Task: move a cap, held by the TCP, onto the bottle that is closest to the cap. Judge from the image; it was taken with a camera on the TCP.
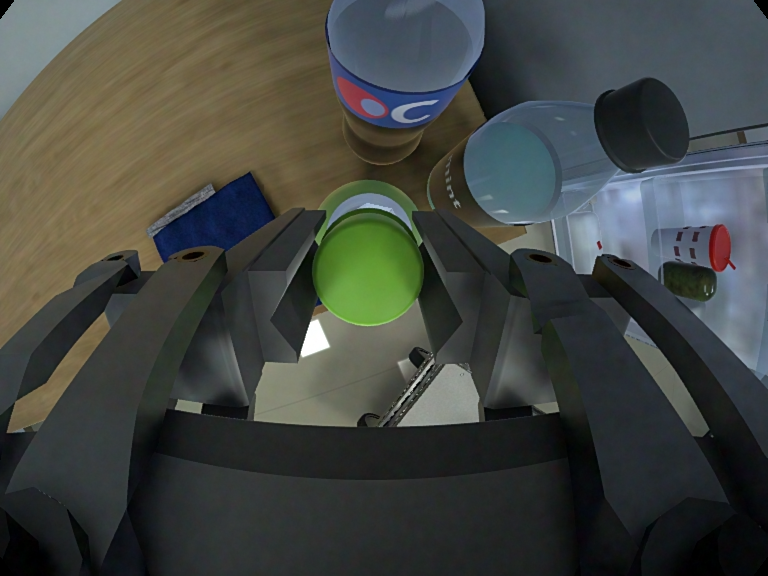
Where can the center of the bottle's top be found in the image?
(372, 235)
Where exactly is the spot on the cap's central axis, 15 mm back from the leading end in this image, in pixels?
(368, 268)
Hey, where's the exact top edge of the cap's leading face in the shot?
(368, 207)
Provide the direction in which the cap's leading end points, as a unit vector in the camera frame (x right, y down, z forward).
[-0.03, -0.29, 0.96]
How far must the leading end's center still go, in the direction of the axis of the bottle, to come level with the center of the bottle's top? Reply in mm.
Can't tell exactly from nearly end-on: about 22 to 36 mm. A side view would settle it.
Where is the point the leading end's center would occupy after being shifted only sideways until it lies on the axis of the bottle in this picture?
(375, 235)
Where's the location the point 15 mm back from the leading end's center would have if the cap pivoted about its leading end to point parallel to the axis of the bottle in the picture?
(370, 261)
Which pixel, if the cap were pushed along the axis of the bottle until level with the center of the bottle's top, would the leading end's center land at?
(367, 253)
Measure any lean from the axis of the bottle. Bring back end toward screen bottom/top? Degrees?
Toward screen top, 8°
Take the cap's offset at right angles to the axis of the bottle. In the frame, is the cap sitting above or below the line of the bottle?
Below
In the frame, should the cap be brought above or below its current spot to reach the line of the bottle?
Above
